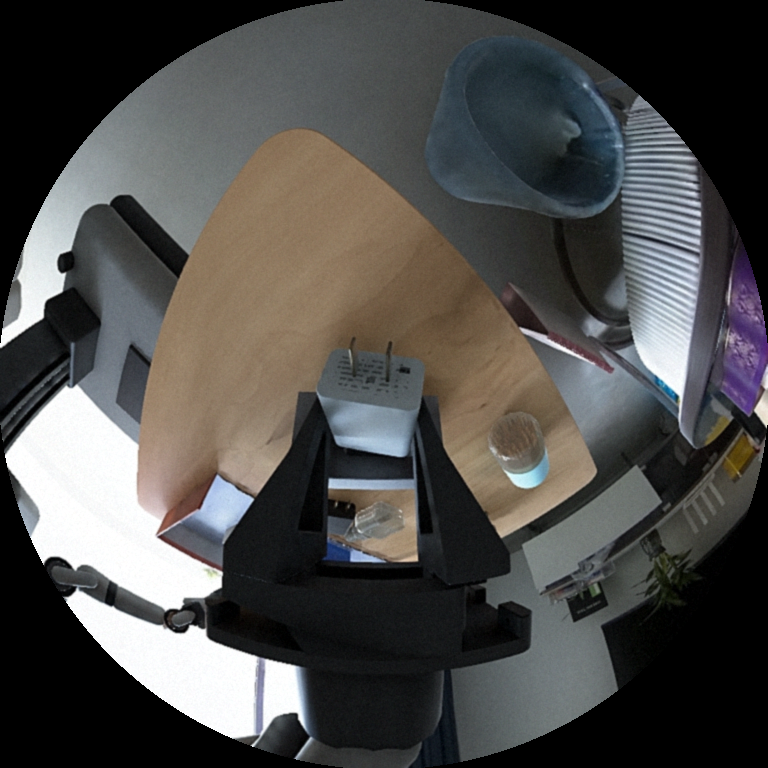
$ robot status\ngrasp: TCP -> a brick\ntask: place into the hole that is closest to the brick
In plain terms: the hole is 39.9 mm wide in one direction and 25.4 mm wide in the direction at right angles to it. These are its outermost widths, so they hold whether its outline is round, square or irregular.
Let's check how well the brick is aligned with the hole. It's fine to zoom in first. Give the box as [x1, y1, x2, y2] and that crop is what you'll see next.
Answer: [270, 310, 460, 500]
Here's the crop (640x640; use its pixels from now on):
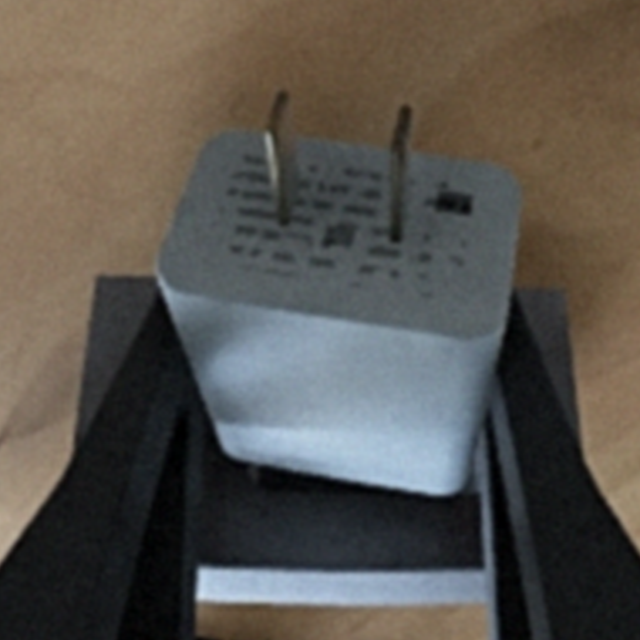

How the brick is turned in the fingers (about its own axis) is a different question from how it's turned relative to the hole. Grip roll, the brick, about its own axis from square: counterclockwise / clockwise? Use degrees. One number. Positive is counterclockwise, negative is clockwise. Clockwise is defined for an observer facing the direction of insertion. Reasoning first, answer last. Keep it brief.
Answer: Across its leading end, its midline runs from [234, 387] to [477, 428]
Square in the fingers, that would run from [230, 407] to [478, 407]
So it's rolled about 11° clockwise
=> -11

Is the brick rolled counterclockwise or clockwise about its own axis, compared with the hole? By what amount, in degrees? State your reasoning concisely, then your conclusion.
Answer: Across its leading end, its midline runs from [234, 387] to [477, 428]
Matched to the hole, that would run from [230, 409] to [477, 405]
So it's rolled about 11° clockwise
=> Clockwise, 11°

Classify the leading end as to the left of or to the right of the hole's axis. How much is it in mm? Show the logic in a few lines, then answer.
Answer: Leading end at [353, 408], hole at [372, 418]
Gap along the axis ≈ 5.5 mm
Pushed straight in, it lands at [351, 419]
Its miss has a component of 19.9 px left
Scale that way ≈ 6.15 px/mm
Offset = 19.9 / 6.15 = 3.2 mm
=> Left, 3.2 mm

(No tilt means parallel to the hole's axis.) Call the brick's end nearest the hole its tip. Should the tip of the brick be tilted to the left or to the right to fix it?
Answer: The tip should be tilted to the left.

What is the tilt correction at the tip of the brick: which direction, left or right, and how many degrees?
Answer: Left, 6°

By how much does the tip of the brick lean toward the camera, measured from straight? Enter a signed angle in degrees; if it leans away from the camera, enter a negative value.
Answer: 4°
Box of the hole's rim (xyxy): [246, 344, 497, 493]
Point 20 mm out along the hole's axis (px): [383, 372]
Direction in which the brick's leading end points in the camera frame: [0.00, 0.58, 0.81]
